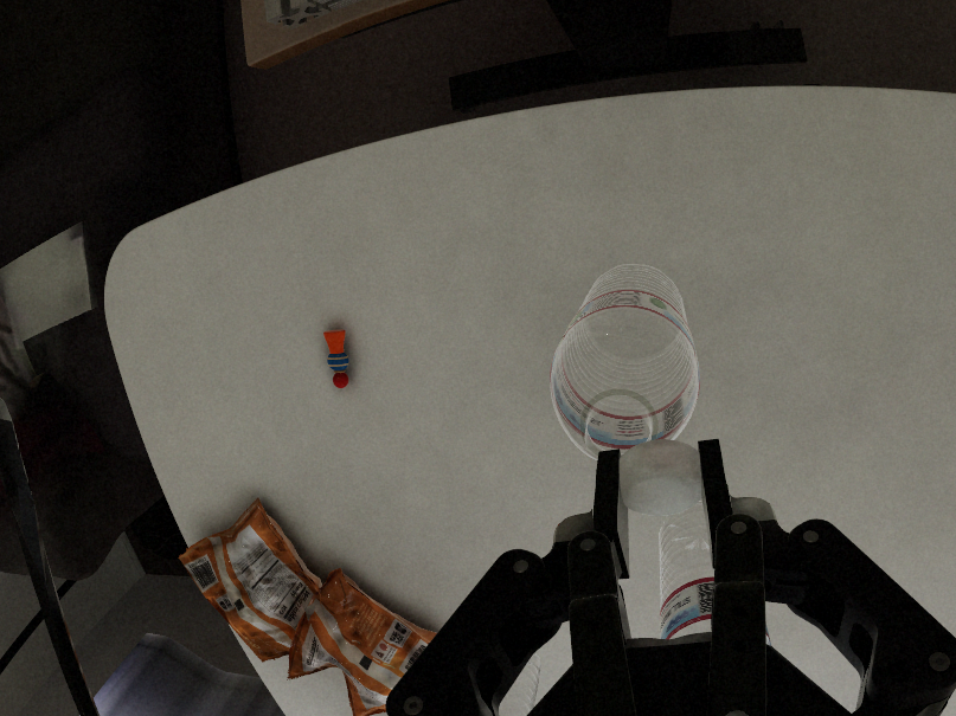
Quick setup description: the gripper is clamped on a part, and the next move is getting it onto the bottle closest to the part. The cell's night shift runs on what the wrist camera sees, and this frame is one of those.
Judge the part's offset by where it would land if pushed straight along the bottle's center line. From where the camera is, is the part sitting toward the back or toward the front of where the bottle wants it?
back

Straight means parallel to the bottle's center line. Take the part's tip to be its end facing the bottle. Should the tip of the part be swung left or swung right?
It should be swung right.

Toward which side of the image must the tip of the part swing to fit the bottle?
Right

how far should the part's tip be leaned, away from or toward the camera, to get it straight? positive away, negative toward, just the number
+26°

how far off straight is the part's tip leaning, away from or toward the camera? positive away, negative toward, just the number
-26°

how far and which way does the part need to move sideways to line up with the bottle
14.0 mm left
